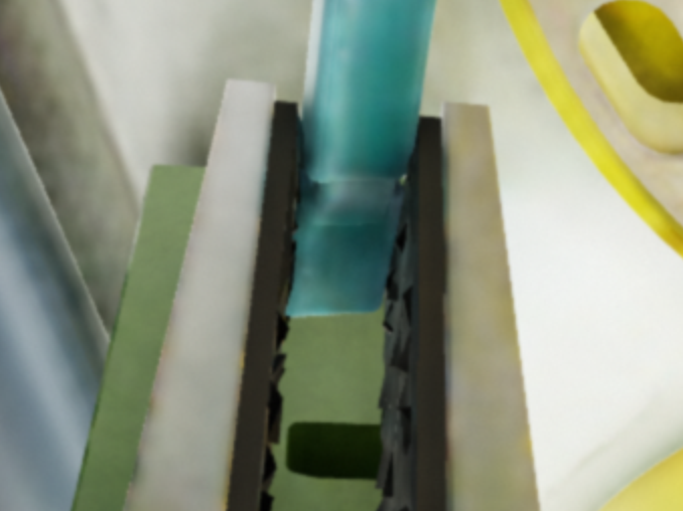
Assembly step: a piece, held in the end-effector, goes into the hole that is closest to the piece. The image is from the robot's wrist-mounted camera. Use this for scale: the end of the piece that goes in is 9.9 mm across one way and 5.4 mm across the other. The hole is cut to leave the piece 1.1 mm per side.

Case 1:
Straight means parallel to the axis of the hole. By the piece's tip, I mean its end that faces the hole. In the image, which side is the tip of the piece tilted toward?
Left

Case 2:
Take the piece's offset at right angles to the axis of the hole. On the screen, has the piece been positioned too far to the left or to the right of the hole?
It has been positioned too far to the left.

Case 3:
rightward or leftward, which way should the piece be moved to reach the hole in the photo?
rightward

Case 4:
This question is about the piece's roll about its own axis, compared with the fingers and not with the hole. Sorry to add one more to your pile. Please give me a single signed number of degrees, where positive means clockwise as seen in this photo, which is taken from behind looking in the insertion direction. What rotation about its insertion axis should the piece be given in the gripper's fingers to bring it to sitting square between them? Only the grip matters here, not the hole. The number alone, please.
13

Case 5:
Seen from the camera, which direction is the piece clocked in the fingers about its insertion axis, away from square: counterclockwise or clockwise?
counterclockwise

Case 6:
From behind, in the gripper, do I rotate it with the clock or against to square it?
with

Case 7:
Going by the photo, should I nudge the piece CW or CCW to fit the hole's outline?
Nudge it 12° CW.

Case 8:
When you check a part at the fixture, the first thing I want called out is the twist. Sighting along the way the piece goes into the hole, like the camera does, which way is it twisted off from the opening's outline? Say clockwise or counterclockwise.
counterclockwise
